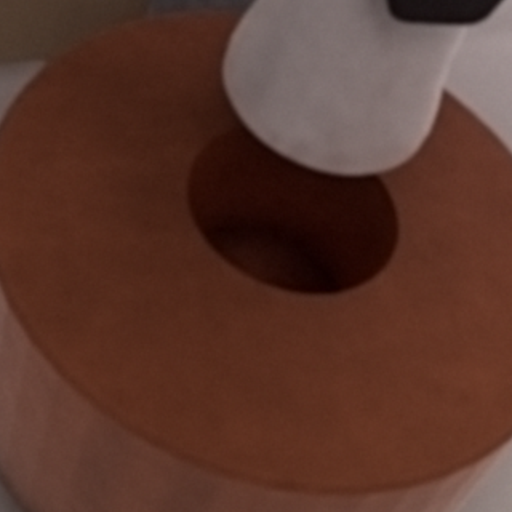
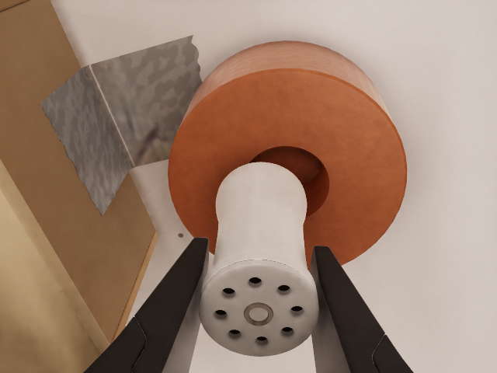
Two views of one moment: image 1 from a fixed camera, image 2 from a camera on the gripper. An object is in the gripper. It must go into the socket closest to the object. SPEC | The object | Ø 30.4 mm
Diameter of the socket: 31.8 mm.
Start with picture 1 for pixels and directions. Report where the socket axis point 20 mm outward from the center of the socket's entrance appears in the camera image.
x=336, y=105
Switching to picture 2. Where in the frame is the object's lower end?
x=261, y=200
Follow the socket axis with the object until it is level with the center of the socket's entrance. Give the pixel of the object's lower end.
x=262, y=180
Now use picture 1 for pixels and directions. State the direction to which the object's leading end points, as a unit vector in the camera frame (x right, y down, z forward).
[-0.32, 0.70, 0.64]
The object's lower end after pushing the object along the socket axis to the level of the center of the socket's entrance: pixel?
x=297, y=161
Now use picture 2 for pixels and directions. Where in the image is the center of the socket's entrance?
x=285, y=185
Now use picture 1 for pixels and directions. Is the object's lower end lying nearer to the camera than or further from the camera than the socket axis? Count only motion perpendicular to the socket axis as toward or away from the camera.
Further
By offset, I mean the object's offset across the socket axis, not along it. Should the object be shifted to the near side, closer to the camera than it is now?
Yes
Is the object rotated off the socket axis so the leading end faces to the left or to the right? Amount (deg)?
Left, 2°
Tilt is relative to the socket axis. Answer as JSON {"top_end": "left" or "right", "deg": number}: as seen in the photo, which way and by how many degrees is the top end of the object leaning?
{"top_end": "right", "deg": 2}
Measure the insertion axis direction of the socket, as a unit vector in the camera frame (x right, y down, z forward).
[-0.28, 0.72, 0.63]
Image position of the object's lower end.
x=323, y=97
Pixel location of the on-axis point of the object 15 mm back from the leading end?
x=360, y=20
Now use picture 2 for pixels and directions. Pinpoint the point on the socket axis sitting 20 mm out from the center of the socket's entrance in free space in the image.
x=285, y=215
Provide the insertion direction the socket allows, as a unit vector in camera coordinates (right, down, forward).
[0.06, -0.50, 0.86]
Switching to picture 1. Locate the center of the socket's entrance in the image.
x=294, y=202
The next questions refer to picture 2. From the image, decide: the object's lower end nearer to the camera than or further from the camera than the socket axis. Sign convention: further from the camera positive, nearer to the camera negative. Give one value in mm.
-1.6
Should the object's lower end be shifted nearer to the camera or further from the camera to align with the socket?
Further
